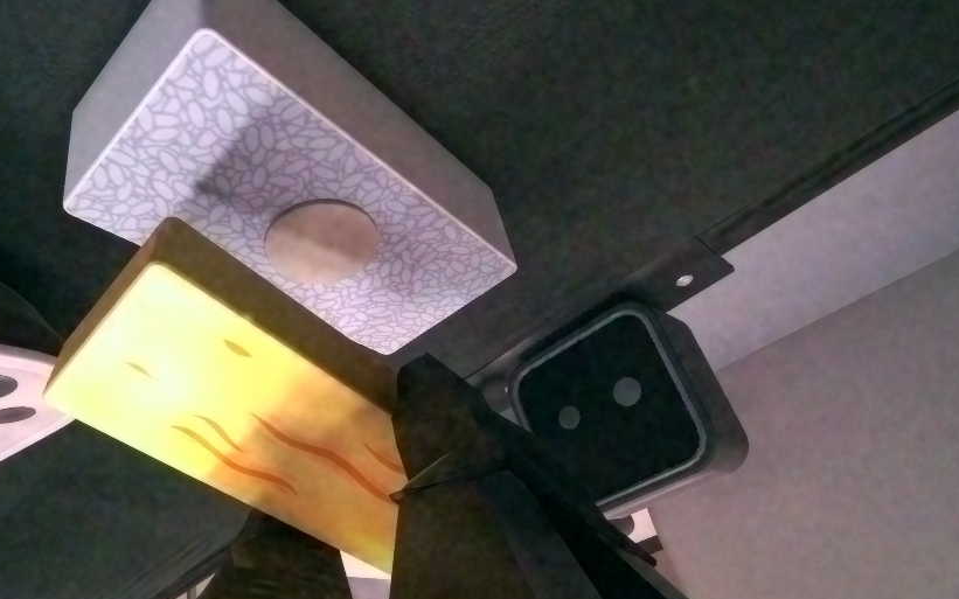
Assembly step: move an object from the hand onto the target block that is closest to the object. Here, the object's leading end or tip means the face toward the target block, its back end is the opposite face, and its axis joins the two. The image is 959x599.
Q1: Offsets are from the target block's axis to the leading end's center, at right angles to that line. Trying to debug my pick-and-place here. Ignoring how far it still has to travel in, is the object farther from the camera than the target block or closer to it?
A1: Farther

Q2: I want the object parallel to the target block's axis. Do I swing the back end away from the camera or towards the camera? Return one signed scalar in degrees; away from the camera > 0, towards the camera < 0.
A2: 18

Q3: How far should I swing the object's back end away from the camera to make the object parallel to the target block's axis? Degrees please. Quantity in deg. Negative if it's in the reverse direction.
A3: 18

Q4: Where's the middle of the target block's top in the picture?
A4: (322, 247)

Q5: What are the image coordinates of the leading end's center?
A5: (349, 428)

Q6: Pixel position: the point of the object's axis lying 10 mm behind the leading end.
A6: (351, 480)

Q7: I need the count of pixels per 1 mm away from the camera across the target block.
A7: 4.2

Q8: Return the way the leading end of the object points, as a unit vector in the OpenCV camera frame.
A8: [-0.07, -0.66, 0.75]

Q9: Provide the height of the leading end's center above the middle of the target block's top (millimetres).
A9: 31.9 mm

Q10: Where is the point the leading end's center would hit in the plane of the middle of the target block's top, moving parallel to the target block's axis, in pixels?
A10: (324, 263)

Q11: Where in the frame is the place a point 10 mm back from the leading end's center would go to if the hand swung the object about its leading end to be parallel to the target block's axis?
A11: (359, 491)

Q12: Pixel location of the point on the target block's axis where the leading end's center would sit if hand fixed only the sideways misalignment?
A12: (348, 415)
